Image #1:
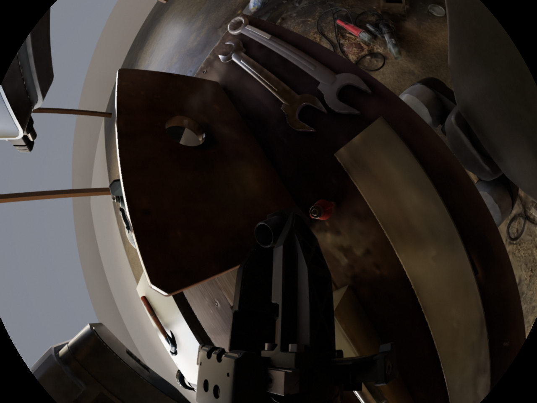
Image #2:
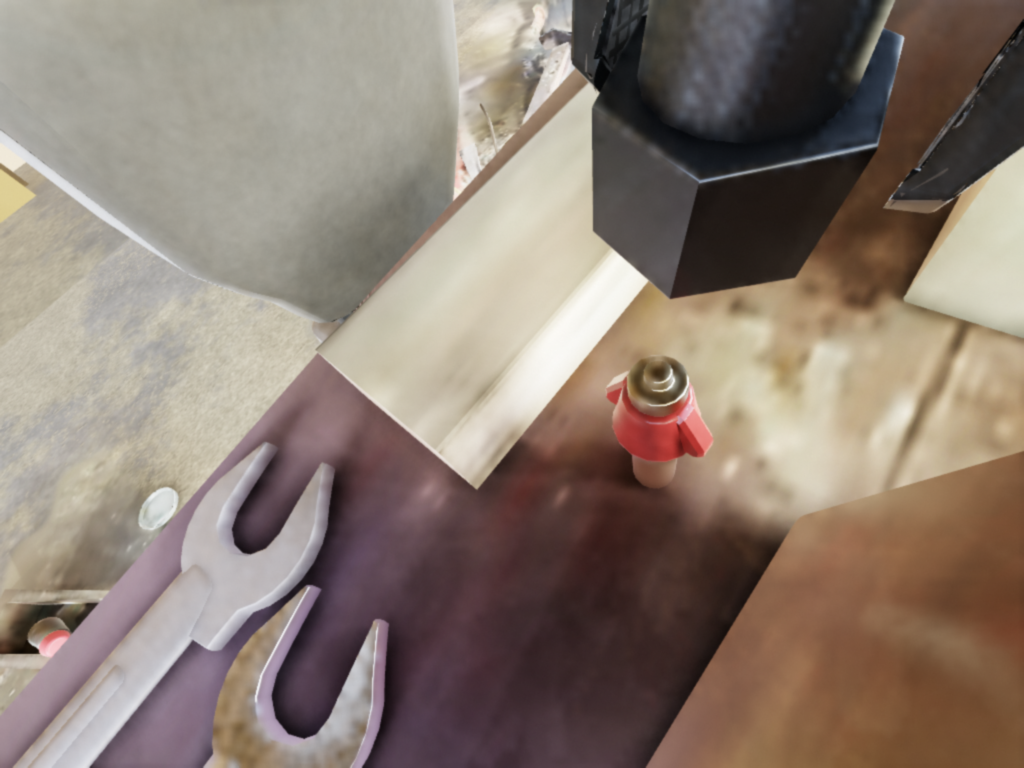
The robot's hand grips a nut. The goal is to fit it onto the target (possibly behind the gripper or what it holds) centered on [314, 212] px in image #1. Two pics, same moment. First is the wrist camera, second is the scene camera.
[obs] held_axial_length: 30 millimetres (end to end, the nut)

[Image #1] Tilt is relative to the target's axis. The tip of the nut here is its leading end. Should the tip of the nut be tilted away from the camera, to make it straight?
Yes
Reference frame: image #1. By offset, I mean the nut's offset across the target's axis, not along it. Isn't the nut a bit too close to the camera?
No
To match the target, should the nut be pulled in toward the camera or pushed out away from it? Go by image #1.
Pulled in
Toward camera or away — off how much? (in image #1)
2.0 mm away from the camera.
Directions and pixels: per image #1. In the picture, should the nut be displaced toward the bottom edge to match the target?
No
